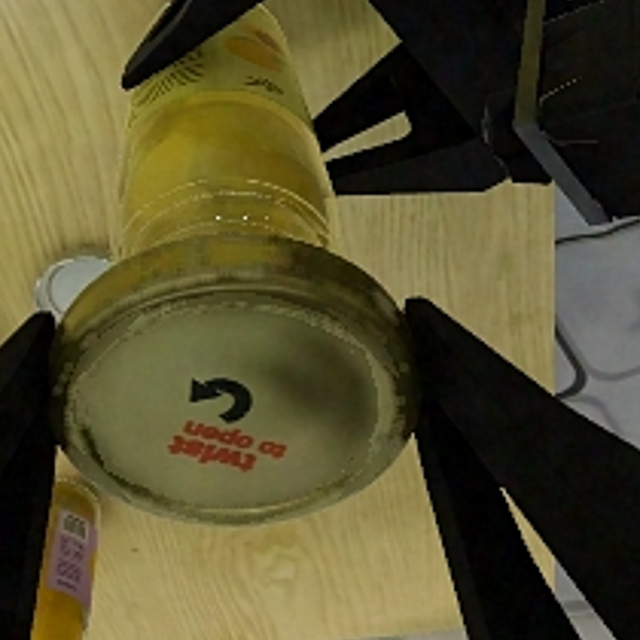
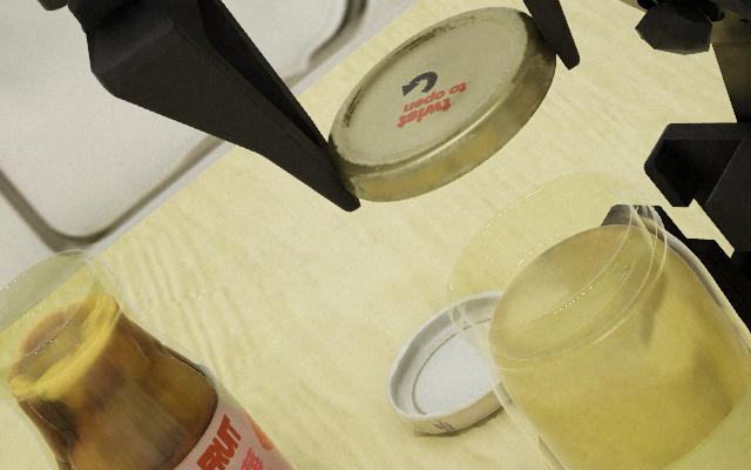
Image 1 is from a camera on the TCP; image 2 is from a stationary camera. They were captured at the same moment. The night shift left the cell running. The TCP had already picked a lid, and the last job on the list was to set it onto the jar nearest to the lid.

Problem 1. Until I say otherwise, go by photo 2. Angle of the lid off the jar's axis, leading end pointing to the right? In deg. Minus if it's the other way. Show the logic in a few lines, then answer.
Leading end at [448, 114]
10 mm back along its center line: [424, 81]
If it were straight, that would be at [424, 81]
The difference has a component of 0.4 px to the right
At about 4.54 px/mm, that's 0.4 / 4.54 = 0.1 mm
Its rear end leans asin(0.1 / 10) = 1° that way, so its leading end points to the left
So: -1

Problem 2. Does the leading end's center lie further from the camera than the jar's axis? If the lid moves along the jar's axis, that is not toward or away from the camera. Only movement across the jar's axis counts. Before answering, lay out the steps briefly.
Photo 2: leading end at [448, 114], jar at [539, 249]
Photo 1: leading end at [230, 374], jar at [228, 312]
Let g be the gap along the axis, d the offset away from photo 2's camera, and s the offset to the right in photo 2
s ≈ 1.2 mm
In photo 2 it looks 36.2 mm out along the axis: 0.85 g + 0.53 d = 36.2
In photo 1 it looks 9.3 mm out along the axis: 0.7 g - 0.71 d - 0.06 s = 9.3
Solving: g = 31.5 mm, d = 17.8 mm
So: yes
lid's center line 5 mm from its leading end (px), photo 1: [232, 400]
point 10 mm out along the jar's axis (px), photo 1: [230, 349]
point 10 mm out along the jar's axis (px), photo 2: [517, 218]
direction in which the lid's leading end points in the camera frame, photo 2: [0.53, 0.69, 0.49]
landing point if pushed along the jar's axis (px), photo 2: [519, 212]
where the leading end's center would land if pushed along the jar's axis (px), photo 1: [222, 245]
